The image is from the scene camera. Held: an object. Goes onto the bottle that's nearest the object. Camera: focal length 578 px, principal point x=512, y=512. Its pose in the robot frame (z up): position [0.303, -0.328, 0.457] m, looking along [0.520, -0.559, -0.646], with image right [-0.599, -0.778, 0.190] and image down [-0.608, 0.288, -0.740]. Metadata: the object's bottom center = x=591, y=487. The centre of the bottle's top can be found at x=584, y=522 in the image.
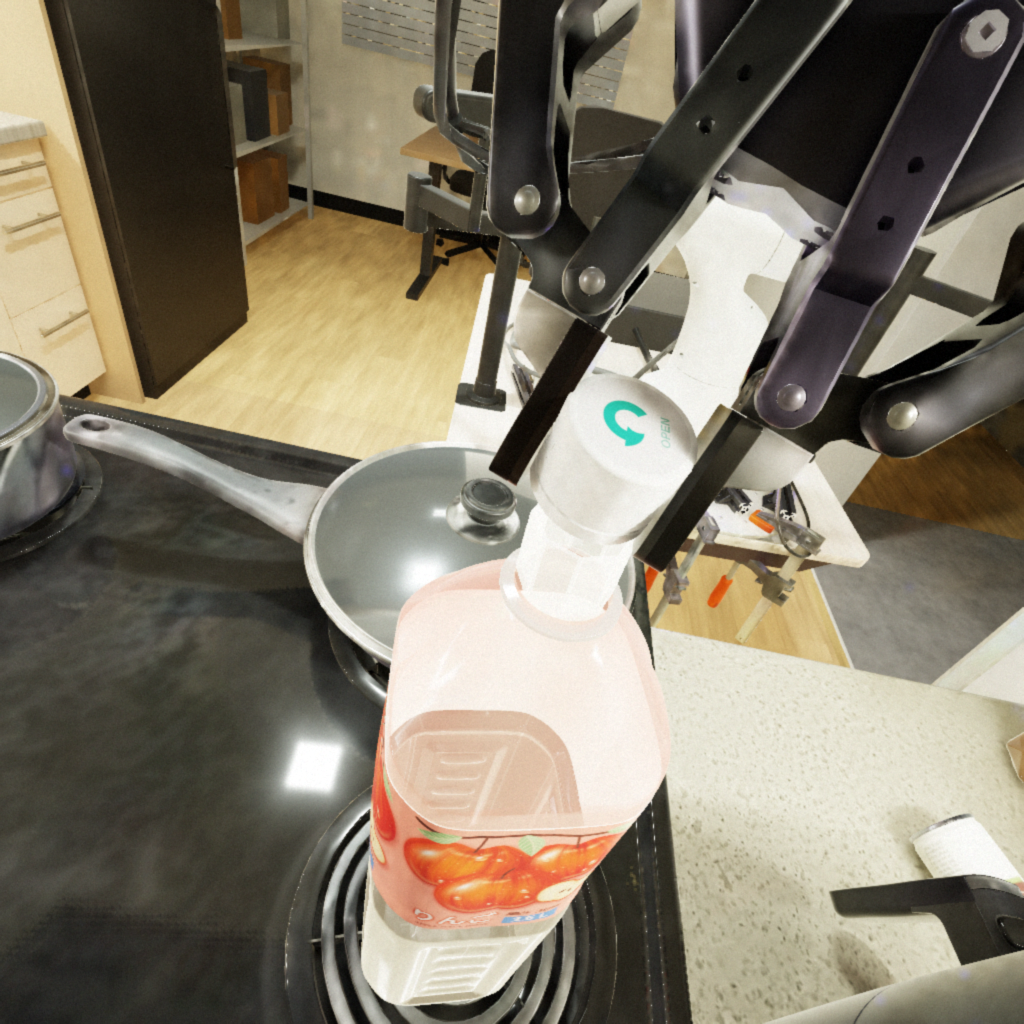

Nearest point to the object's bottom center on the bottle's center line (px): x=591, y=502
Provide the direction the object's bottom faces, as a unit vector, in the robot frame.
[0.25, -0.07, -0.97]
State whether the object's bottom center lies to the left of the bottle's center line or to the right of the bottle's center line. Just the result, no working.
Left
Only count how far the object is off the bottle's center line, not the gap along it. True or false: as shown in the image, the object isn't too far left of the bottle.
False
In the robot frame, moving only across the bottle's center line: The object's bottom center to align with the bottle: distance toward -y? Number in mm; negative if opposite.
-4
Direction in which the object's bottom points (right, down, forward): [-0.28, 0.54, 0.79]
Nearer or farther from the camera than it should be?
farther
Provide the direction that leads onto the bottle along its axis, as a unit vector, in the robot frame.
[0.00, 0.00, -1.00]
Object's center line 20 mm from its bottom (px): x=628, y=433
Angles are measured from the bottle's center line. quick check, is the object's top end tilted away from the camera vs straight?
no
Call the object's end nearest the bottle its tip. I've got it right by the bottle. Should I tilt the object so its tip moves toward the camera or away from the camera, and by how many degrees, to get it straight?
Tip toward the camera, 12°
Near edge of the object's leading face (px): x=571, y=535
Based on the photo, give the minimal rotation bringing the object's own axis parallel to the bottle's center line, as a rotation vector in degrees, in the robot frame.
[4, 14, 0]
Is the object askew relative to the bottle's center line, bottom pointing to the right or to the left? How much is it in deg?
Left, 10°
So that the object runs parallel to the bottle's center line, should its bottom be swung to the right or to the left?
Right
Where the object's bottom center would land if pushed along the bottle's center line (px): x=584, y=508
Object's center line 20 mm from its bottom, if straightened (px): x=617, y=416
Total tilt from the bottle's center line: 15°
